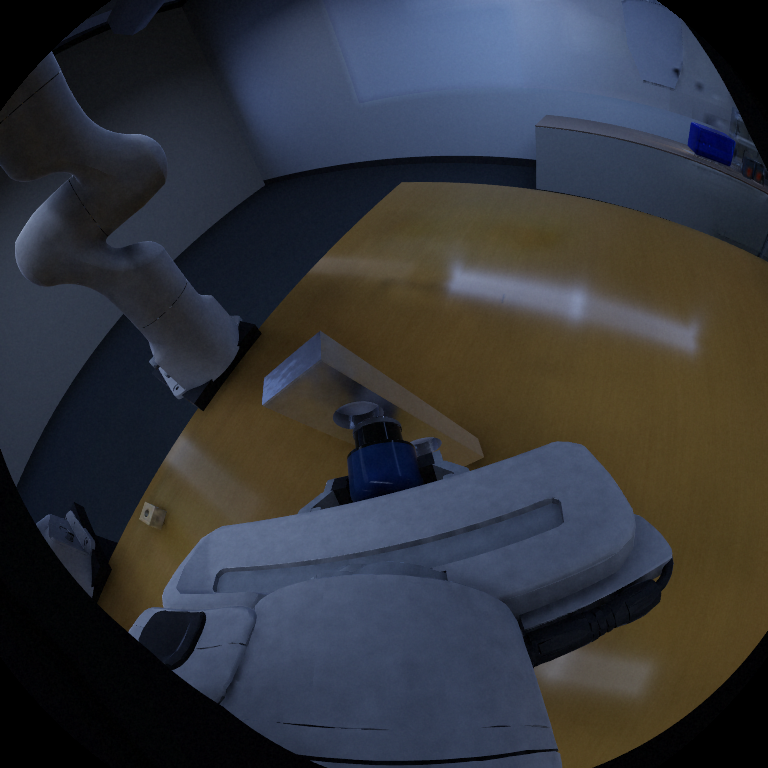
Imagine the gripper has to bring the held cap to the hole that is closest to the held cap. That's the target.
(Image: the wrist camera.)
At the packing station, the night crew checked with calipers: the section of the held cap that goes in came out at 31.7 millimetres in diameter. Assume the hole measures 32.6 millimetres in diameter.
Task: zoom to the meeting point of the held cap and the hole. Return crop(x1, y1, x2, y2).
crop(290, 370, 440, 520)
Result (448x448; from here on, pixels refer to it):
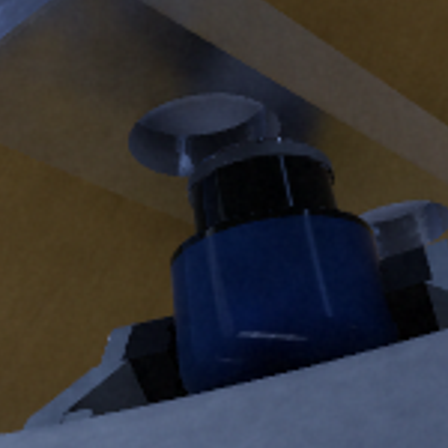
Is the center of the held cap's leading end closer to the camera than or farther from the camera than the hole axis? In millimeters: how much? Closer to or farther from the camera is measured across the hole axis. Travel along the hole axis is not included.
farther, 7 mm
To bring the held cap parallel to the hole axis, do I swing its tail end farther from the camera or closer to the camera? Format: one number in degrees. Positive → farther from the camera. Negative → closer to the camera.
-1
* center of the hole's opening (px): x=204, y=137
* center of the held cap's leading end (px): x=258, y=172
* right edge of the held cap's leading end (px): x=325, y=161
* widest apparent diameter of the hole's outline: 152 px
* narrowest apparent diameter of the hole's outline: 81 px
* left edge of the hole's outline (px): x=129, y=148
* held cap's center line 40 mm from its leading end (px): x=288, y=345
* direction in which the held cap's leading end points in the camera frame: [-0.16, -0.80, 0.58]
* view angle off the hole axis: 58°
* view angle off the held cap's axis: 62°
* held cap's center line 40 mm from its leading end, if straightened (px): x=288, y=344
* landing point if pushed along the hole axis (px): x=254, y=148
